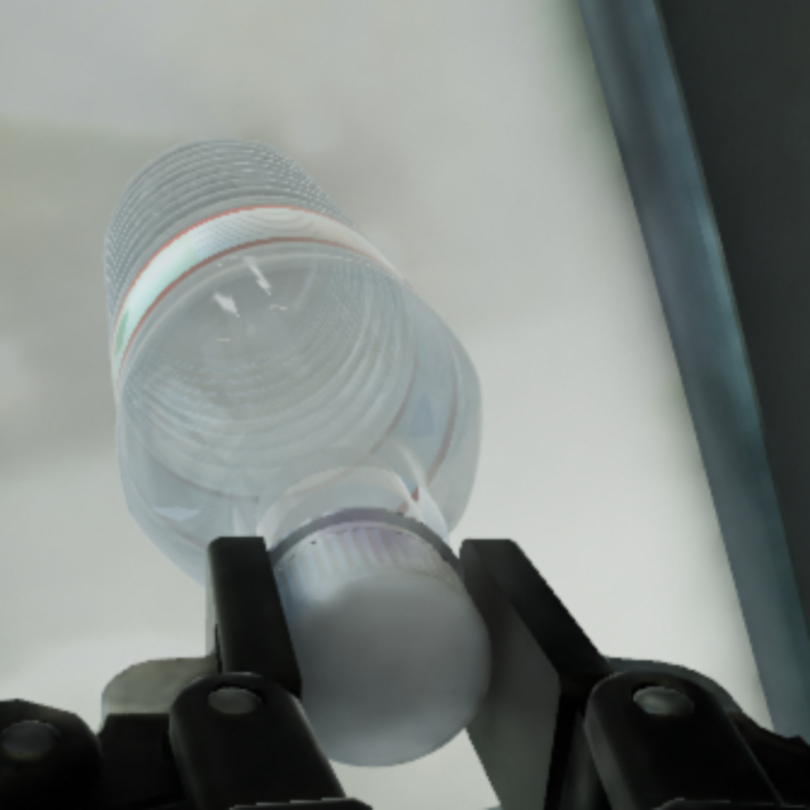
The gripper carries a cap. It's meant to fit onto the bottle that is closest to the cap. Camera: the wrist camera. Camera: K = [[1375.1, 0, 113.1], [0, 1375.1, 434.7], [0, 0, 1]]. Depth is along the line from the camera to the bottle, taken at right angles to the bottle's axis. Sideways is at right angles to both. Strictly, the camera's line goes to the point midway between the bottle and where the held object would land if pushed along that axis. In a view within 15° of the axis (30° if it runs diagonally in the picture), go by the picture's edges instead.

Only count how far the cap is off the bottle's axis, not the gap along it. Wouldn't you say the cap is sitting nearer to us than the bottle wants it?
Yes
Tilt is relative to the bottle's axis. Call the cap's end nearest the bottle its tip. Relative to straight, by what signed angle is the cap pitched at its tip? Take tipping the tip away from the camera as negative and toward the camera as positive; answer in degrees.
-2°
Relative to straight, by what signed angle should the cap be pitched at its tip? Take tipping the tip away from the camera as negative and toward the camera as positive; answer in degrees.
+2°
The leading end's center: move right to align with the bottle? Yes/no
yes
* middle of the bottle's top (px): (350, 559)
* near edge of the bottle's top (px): (320, 488)
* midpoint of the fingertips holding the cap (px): (353, 607)
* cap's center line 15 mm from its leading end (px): (379, 667)
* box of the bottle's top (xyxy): [267, 482, 432, 632]
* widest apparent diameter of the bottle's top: 169 px
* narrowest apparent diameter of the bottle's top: 148 px
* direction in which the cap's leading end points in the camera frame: [-0.01, -0.32, 0.95]
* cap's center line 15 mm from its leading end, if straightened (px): (381, 670)
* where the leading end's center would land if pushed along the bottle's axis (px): (333, 554)
